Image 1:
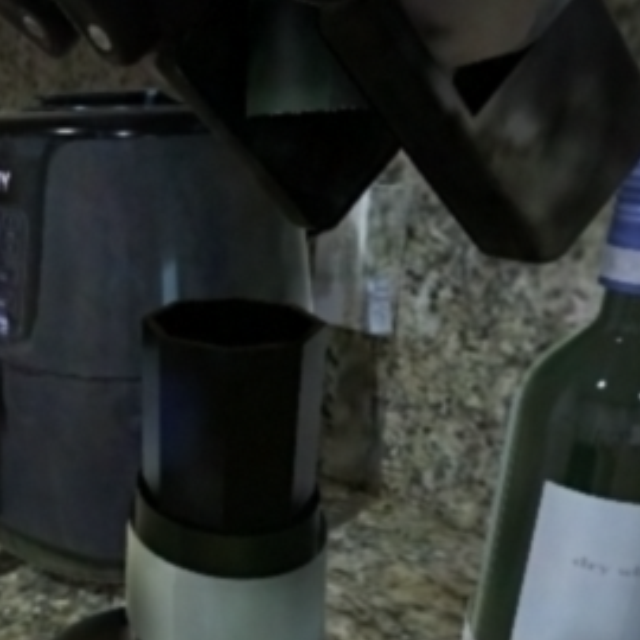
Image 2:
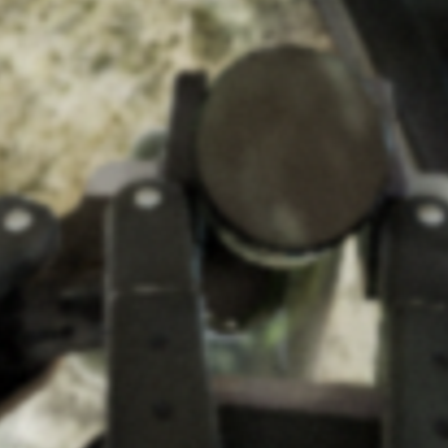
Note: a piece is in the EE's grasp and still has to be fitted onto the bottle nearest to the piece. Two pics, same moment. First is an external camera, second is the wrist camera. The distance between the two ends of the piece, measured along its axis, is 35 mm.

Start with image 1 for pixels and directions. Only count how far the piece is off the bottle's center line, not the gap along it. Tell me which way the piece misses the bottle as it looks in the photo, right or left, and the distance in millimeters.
Right, 16.0 millimeters
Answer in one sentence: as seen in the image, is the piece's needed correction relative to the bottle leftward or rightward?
Its needed correction is leftward.
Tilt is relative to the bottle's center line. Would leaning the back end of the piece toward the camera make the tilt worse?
No
